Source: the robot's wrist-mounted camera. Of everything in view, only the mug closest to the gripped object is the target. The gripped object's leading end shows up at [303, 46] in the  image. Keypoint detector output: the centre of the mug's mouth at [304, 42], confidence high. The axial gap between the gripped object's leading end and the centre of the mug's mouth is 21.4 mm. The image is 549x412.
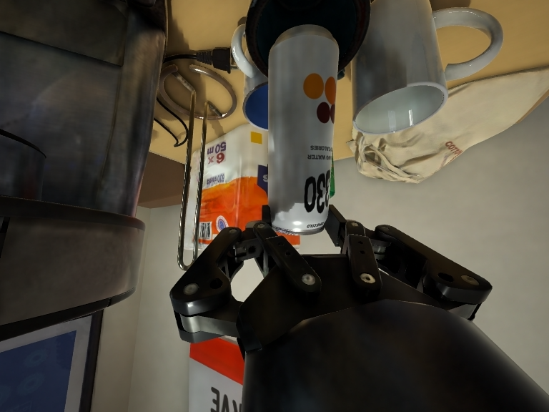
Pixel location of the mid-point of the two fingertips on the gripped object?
[296, 213]
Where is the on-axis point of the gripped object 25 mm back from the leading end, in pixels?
[302, 81]
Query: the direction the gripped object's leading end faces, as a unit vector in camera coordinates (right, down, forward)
[0.00, -0.98, -0.17]
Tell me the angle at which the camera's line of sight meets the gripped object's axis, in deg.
60 degrees
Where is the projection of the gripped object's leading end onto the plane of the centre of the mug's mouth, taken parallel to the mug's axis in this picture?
[302, 23]
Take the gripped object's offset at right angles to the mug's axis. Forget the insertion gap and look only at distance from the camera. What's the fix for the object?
Move it away from the camera.
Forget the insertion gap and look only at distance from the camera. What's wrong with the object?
Too close to the camera.
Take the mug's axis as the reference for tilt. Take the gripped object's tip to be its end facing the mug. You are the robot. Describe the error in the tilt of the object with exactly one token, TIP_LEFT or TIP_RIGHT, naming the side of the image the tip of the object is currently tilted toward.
TIP_RIGHT
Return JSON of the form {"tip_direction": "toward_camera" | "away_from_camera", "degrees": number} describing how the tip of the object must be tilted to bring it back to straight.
{"tip_direction": "away_from_camera", "degrees": 19}
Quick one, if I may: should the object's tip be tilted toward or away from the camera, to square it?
Away
